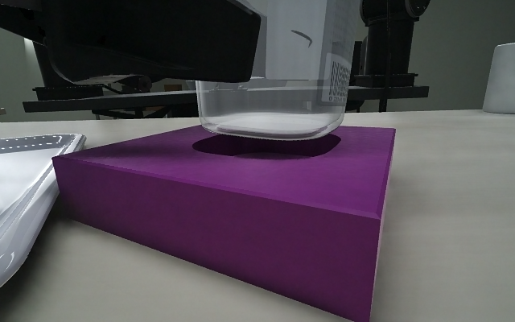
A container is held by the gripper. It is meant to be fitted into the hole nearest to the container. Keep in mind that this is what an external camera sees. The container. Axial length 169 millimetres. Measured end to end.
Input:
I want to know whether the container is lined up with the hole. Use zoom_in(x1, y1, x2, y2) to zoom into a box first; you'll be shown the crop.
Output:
zoom_in(130, 0, 410, 280)
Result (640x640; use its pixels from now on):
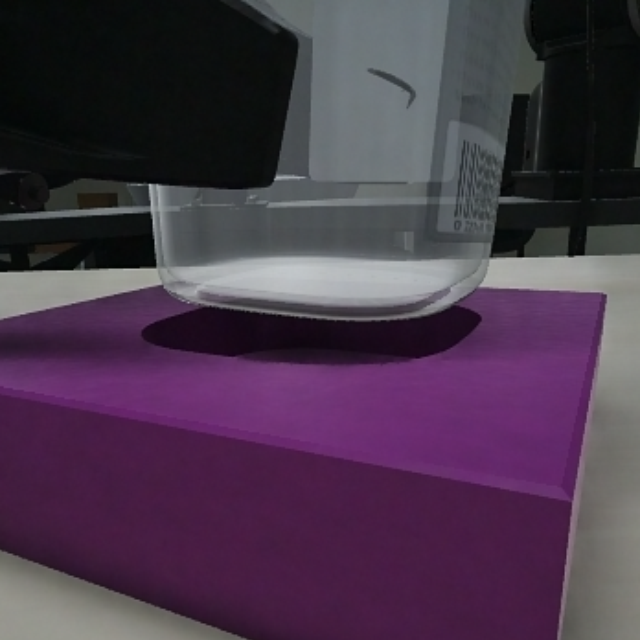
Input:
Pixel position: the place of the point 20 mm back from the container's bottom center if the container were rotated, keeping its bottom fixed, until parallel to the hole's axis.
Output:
(324, 191)
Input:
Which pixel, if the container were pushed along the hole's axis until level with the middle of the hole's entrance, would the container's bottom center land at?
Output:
(326, 316)
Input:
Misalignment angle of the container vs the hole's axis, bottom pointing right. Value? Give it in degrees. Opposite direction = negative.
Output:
-2
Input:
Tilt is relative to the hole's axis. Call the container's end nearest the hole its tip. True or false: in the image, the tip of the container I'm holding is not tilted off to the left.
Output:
False
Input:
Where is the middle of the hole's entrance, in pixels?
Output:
(315, 320)
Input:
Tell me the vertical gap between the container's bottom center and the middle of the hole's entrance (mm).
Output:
5.5
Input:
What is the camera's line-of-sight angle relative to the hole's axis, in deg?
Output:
78
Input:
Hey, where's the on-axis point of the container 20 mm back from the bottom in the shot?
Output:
(328, 191)
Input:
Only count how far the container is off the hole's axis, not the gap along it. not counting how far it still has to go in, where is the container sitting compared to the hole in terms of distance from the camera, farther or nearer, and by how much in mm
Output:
farther, 3.6 mm
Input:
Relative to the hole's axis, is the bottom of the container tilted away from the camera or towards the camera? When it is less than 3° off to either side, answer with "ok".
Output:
ok
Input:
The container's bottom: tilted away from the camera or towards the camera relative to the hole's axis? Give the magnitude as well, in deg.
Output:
1° away
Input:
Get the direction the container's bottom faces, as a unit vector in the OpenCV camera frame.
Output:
[-0.01, 0.96, 0.29]
